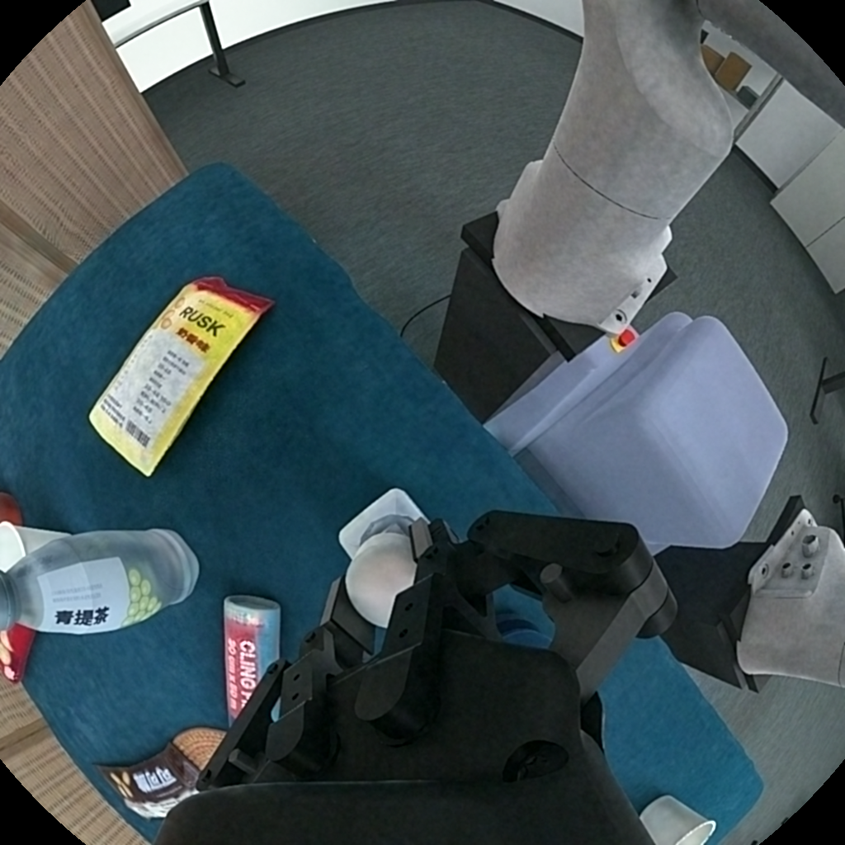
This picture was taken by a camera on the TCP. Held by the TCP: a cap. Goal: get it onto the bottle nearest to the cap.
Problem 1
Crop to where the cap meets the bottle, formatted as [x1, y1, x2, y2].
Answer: [270, 470, 470, 670]
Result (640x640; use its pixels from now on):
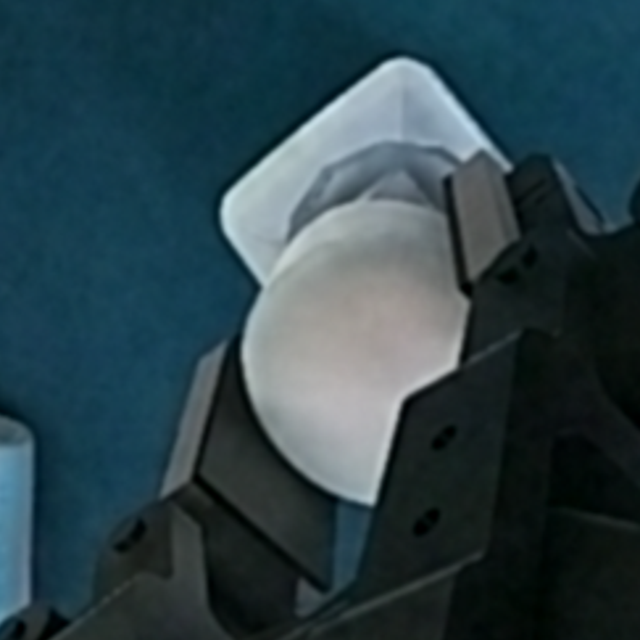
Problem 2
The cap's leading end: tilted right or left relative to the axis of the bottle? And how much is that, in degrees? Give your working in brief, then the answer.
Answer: Leading end at x=394, y=331
10 mm back along its center line: x=385, y=360
If it were straight, that would be at x=392, y=346
The difference has a component of 7.4 px left
At about 8.14 px/mm, that's 7.4 / 8.14 = 0.9 mm
Its rear end leans asin(0.9 / 10) = 5° that way, so its leading end points right
So: right, 5°
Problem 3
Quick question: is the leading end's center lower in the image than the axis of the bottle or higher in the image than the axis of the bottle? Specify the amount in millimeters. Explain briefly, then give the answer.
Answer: Leading end at x=394, y=331, bottle at x=401, y=258
Gap along the axis ≈ 6.0 mm
Pushed straight on, it lands at x=394, y=323
Its miss has a component of 65.0 px toward the bottom of the picture
Scale that way ≈ 7.15 px/mm
Offset = 65.0 / 7.15 = 9.1 mm
So: lower, 9.1 mm
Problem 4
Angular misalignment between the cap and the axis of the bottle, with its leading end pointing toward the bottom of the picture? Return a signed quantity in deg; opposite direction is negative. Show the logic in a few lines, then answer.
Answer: Leading end at x=394, y=331
10 mm back along its center line: x=385, y=360
If it were straight, that would be at x=392, y=346
The difference has a component of 14.5 px toward the bottom of the picture
At about 7.77 px/mm, that's 14.5 / 7.77 = 1.9 mm
Its rear end leans asin(1.9 / 10) = 11° that way, so its leading end points toward the top of the picture
So: -11
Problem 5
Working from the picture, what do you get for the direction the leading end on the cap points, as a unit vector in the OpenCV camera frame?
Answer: [0.03, 0.03, 1.00]
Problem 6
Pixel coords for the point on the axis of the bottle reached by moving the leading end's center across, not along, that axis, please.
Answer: x=400, y=264
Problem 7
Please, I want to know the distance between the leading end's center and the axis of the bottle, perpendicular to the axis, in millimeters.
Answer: 9.1 mm
